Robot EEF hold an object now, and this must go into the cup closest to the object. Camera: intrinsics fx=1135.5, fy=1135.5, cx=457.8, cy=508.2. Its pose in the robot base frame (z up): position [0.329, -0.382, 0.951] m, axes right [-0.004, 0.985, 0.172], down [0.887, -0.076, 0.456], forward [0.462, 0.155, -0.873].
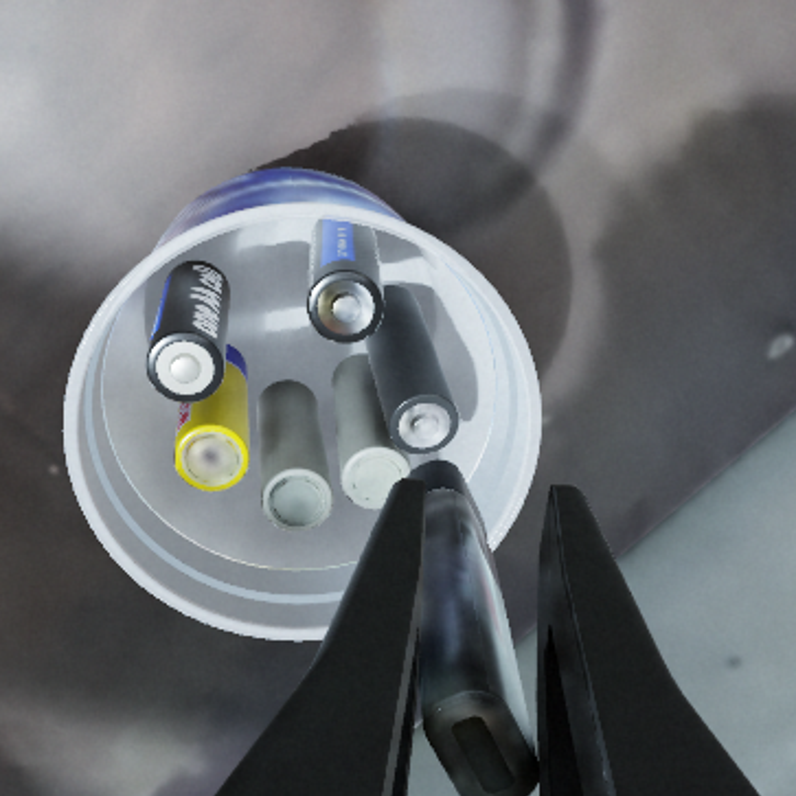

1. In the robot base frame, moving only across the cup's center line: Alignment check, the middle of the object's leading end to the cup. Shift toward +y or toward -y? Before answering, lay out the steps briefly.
Move to the right ≈ -18.4 mm, along [-0.19, 0.98, 0.00]
Move further from the camera ≈ -2.0 mm, along [0.98, 0.19, 0.00]
y: -18.4 × 0.98 + -2.0 × 0.19 = -18.4 mm
So: -y
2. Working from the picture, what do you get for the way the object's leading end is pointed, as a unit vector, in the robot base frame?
[-0.02, 0.09, -1.00]
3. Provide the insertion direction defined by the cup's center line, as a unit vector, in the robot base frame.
[0.00, 0.00, -1.00]
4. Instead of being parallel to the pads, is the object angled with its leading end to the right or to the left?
Left
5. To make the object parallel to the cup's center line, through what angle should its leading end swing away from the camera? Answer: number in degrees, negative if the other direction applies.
0
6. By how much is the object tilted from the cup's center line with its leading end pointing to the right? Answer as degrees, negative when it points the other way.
5
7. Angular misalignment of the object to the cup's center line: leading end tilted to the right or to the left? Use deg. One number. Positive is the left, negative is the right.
-5
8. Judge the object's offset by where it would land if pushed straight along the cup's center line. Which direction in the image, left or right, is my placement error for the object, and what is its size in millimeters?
Right, 18.4 mm
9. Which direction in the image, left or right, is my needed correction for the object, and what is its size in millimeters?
Left, 18.4 mm
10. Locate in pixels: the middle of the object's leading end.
[444, 505]
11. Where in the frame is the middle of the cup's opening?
[311, 443]
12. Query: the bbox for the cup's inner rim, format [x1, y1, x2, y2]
[77, 219, 527, 631]
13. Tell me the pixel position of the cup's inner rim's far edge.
[361, 623]
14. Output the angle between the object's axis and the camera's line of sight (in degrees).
29 degrees
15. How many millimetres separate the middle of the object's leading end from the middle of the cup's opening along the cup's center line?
29.6 mm
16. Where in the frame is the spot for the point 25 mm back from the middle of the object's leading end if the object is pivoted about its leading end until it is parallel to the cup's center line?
[475, 590]
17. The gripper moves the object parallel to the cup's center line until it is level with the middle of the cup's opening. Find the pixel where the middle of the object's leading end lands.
[417, 428]
